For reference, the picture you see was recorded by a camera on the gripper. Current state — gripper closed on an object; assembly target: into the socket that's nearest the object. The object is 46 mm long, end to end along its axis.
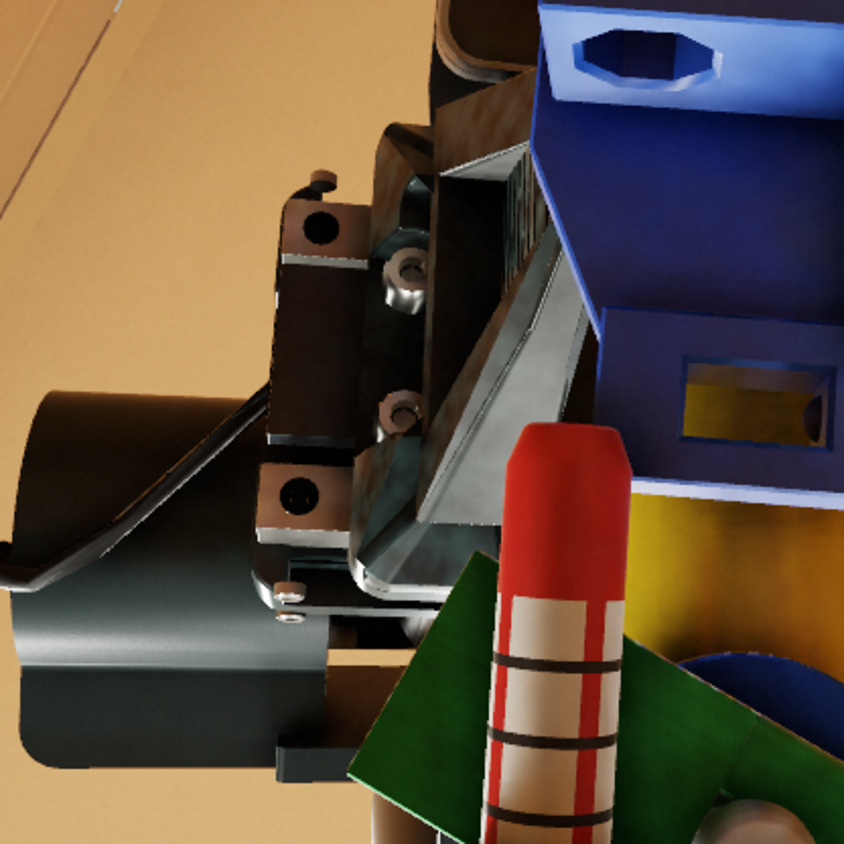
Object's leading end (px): [572, 425]
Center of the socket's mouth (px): [647, 60]
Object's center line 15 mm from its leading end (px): [558, 638]
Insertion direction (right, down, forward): [0.07, -0.98, 0.18]
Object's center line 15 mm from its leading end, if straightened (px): [556, 639]
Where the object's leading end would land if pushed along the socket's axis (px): [597, 72]
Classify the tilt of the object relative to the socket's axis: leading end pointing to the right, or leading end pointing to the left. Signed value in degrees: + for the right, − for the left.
0
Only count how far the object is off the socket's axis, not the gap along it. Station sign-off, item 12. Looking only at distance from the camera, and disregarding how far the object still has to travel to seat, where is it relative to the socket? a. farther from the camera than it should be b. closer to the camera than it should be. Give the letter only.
a
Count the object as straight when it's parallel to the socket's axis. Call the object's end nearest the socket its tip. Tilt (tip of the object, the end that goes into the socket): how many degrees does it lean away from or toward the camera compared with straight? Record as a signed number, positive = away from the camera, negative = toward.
-4°
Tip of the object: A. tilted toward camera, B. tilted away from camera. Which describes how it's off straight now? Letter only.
A
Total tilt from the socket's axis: 4°
